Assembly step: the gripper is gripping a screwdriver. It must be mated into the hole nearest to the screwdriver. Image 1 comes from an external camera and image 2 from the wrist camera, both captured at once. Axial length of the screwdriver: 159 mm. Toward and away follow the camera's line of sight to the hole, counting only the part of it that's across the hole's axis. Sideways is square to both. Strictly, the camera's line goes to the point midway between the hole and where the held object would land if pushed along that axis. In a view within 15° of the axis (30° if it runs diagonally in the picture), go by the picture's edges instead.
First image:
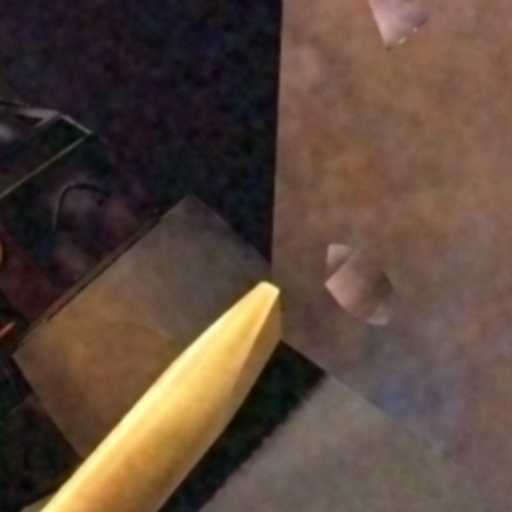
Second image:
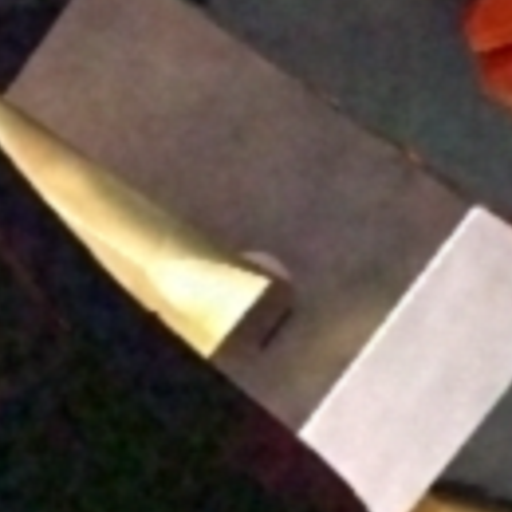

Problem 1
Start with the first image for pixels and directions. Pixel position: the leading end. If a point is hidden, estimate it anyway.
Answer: (274, 307)

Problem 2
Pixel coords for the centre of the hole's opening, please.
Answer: (358, 285)

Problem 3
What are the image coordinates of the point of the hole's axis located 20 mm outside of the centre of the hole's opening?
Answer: (273, 375)

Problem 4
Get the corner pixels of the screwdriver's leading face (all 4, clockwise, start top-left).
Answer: (262, 277), (282, 289), (284, 335), (266, 323)

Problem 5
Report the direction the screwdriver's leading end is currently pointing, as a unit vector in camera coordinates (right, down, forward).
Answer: [0.61, -0.60, 0.51]

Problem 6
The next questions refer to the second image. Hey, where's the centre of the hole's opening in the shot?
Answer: (243, 310)

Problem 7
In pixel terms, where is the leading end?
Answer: (232, 314)

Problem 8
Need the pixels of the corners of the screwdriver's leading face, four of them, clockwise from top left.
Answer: (257, 265), (275, 282), (208, 363), (191, 345)

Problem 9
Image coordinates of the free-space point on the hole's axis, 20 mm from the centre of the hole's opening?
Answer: (139, 258)

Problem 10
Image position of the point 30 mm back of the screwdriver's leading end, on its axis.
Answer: (68, 205)

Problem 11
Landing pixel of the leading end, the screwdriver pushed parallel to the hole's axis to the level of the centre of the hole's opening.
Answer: (286, 340)

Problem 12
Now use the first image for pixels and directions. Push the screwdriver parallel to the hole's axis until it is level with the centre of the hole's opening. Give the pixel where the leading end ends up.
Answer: (317, 263)

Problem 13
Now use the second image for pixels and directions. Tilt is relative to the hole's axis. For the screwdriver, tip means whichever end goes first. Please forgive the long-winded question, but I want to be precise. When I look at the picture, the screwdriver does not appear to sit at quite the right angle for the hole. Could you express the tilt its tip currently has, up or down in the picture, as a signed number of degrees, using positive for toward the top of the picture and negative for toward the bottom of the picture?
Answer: -5°

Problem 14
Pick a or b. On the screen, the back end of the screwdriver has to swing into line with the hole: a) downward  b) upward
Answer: a

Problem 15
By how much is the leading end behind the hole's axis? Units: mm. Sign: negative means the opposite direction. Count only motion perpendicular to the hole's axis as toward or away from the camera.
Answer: -8

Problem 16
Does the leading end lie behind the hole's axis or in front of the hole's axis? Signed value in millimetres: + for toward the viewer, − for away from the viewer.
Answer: 8

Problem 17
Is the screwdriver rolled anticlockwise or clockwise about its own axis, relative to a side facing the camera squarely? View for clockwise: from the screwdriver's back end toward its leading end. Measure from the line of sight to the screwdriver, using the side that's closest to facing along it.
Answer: clockwise
